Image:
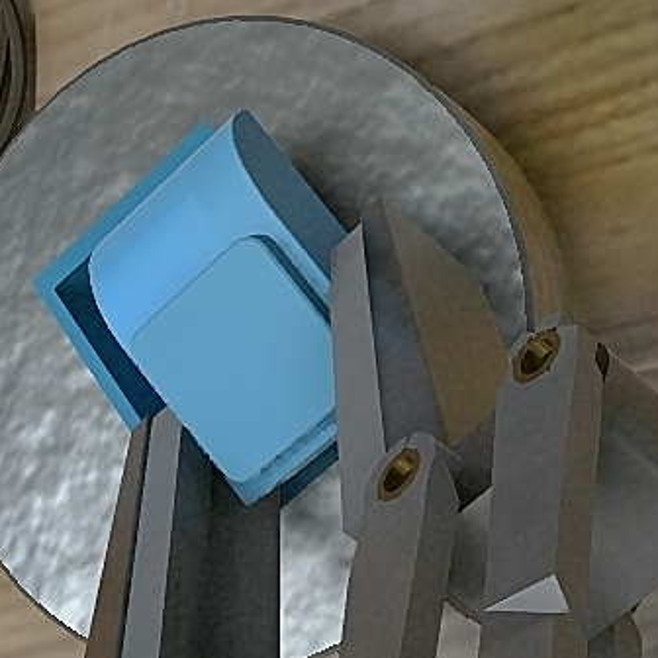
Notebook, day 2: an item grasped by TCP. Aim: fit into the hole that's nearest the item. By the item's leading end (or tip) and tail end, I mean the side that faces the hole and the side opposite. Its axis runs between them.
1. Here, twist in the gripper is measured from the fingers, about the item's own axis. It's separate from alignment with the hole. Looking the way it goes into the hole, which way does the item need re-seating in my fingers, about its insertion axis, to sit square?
Counterclockwise

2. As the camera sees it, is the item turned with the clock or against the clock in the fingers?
with

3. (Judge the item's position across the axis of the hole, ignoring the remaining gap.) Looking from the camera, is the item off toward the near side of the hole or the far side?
Near side

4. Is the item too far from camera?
No

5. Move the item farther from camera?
Yes

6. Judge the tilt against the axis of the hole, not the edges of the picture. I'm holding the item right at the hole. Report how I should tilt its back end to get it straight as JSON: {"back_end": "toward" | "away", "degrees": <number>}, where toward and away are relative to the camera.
{"back_end": "away", "degrees": 6}

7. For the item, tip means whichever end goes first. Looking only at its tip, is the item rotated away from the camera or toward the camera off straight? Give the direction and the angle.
Away from the camera, 6°

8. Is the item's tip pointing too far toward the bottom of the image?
No

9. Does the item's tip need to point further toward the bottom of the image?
Yes

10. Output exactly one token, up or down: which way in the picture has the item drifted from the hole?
up

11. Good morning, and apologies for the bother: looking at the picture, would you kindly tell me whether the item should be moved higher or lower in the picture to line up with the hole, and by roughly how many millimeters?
Lower, by 9.0 mm

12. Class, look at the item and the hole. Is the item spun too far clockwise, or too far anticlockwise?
clockwise
